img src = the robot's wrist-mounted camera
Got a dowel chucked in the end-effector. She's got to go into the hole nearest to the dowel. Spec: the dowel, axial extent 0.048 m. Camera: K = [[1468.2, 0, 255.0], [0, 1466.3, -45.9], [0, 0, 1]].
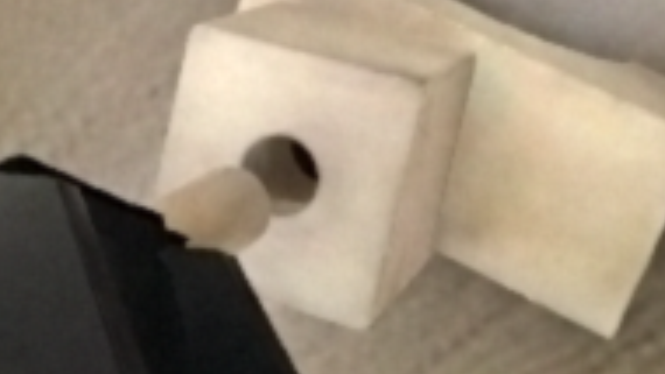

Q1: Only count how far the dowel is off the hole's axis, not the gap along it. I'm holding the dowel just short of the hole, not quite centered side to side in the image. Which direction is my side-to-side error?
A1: Leftward.
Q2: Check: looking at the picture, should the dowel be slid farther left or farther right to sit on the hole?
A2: Farther right
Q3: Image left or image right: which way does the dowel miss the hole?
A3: Image left
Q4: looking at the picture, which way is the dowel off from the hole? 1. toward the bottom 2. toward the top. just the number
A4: 1
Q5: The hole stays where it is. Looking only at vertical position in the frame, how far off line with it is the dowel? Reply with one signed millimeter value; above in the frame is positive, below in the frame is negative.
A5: -1.7 mm
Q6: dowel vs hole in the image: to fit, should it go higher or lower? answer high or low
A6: high
